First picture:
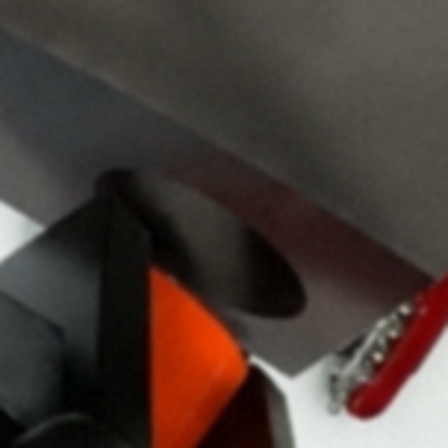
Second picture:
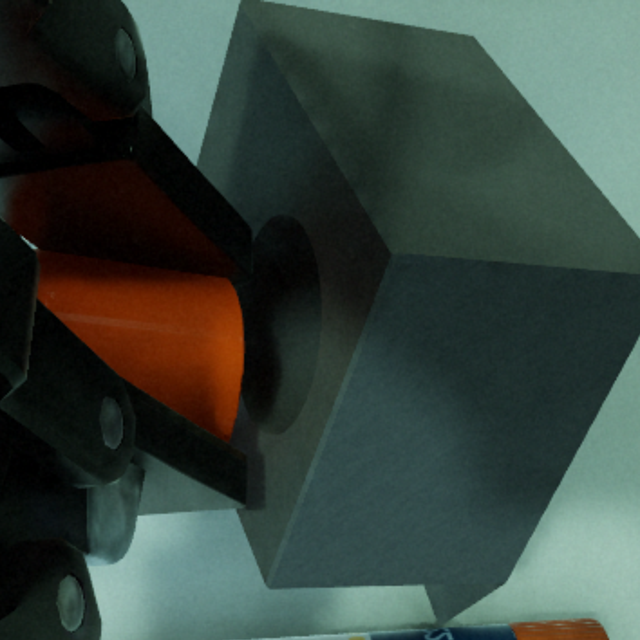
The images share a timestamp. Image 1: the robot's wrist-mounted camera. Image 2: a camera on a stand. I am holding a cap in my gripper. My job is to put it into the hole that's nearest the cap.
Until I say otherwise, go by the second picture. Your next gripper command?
Tilt the cap's tail end 5° down in the image and 2° towards the camera, pivoting on its leading end. Move the cap 7 mm up in the image and 6 mm towards the camera. Then push it straight in.
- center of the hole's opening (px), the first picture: [196, 249]
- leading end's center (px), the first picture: [156, 312]
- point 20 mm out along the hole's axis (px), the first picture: [102, 396]
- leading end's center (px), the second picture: [208, 380]
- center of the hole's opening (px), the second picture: [274, 325]
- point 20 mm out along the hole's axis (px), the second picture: [123, 316]
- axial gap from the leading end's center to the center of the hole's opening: 6 mm
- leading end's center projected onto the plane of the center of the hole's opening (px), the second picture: [253, 381]
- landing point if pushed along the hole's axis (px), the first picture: [183, 271]
